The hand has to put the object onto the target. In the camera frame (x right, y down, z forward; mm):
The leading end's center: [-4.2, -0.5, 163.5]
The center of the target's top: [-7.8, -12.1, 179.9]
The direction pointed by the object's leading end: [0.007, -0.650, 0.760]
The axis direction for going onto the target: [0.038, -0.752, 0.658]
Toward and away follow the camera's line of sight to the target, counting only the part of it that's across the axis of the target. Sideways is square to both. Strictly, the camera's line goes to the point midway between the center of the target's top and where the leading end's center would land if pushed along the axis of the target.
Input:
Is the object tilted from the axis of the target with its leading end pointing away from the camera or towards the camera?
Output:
away
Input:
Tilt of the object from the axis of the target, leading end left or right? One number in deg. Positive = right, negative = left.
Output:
-1
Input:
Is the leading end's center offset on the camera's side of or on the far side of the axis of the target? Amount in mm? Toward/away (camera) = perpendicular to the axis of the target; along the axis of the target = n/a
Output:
camera's side, 5.1 mm
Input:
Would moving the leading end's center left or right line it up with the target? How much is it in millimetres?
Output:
left, 4.0 mm
